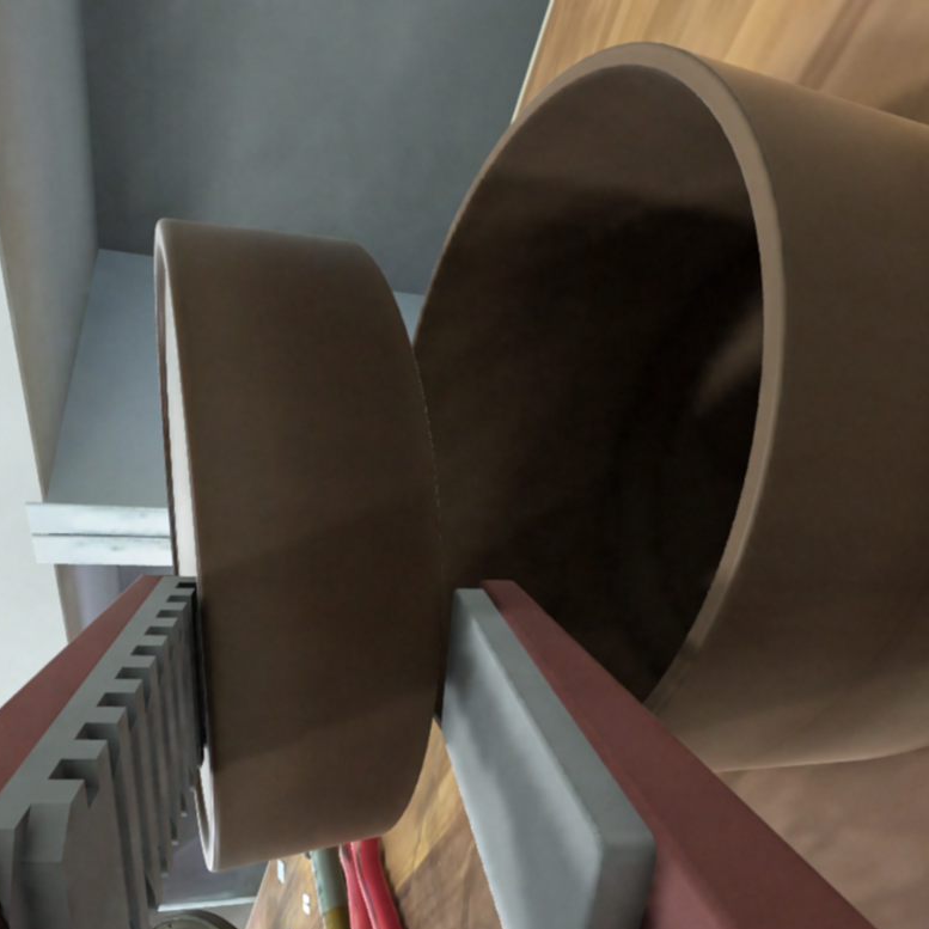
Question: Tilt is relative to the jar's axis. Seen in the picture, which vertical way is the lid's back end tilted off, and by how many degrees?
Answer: Down, 5°
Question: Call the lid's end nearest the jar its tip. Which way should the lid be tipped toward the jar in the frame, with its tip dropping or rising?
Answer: dropping
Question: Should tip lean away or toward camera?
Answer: toward
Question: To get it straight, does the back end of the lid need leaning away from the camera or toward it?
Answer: Away from the camera
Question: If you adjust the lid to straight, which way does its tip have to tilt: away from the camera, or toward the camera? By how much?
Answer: Toward the camera, 2 degrees
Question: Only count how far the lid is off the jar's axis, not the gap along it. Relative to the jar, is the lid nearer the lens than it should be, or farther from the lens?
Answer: Farther
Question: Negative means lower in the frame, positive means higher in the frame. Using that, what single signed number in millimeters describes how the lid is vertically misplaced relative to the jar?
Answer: -17.0 mm
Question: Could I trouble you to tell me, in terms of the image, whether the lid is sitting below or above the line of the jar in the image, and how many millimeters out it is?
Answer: Below, 17.0 mm
